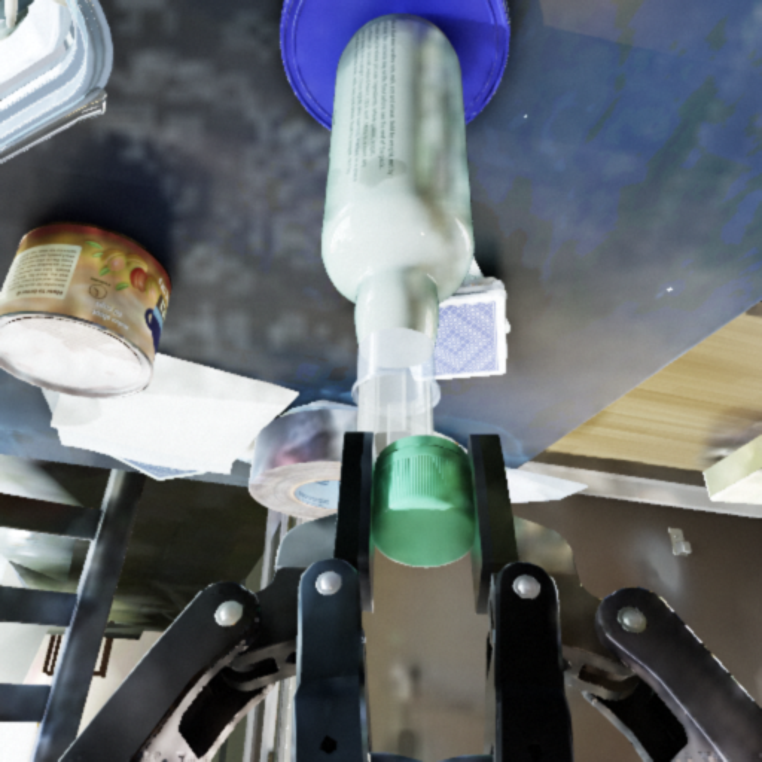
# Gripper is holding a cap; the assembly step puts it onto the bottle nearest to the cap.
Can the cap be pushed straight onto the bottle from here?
No. Tilt the cap's tail end 22° to the far side, pivoting on its leading end. Shift the cap 7.0 mm left. Then guide it straight on.
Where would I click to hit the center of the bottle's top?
(395, 445)
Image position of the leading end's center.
(422, 469)
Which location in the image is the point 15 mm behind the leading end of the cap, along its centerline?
(424, 516)
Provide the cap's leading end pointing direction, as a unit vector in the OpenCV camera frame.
[0.03, -0.62, 0.78]
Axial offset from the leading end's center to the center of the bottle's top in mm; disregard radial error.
7.2 mm
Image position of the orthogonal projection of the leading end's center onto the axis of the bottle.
(395, 471)
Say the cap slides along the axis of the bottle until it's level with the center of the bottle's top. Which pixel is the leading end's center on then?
(422, 444)
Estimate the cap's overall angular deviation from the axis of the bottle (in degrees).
22
